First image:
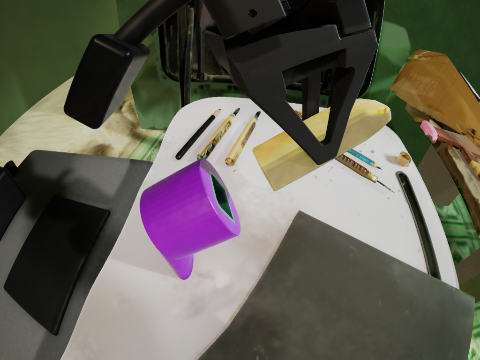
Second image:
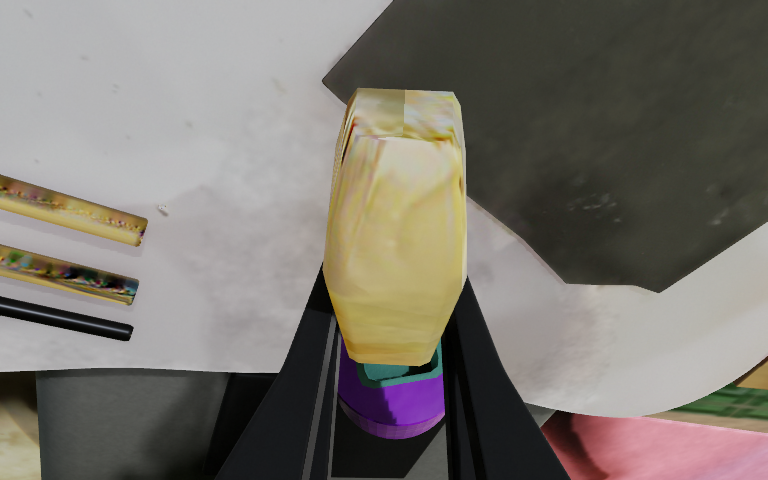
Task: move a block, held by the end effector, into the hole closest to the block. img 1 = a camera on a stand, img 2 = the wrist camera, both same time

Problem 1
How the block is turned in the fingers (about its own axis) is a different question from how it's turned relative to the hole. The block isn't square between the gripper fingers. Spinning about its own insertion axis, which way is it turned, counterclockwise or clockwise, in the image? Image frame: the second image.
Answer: clockwise
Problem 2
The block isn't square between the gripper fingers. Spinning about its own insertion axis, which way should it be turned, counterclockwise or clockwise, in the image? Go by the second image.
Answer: counterclockwise
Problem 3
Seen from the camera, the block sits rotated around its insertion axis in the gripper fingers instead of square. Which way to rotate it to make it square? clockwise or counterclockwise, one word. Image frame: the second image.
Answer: counterclockwise
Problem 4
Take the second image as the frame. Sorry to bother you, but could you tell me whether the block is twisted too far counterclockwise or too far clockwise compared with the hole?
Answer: Clockwise
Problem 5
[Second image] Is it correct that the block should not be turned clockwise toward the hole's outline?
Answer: Yes
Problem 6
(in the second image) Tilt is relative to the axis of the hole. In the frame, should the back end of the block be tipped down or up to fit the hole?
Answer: up
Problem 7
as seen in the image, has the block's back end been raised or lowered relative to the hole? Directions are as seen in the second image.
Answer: it's been lowered.
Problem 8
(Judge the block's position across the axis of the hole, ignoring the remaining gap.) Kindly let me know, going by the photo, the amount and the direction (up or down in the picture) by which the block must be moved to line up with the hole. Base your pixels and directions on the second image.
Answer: Up, 3.2 mm
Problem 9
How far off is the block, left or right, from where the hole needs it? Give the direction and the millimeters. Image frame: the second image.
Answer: 3.4 mm left
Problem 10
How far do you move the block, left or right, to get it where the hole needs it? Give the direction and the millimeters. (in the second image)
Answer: 3.4 mm right
